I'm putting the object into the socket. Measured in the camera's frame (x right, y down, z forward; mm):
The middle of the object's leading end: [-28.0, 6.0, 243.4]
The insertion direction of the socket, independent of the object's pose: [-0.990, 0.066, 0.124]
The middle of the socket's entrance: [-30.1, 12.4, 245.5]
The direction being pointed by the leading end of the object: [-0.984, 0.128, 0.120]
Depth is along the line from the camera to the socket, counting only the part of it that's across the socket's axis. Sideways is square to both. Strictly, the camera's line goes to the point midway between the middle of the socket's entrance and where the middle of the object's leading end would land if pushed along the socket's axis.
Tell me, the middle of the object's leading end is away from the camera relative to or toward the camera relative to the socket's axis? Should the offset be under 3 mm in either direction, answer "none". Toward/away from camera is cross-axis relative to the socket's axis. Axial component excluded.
none

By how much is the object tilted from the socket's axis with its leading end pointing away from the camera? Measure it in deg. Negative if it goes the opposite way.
0

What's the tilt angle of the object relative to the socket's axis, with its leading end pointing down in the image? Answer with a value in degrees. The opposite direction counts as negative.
4

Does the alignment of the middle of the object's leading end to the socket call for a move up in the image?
no
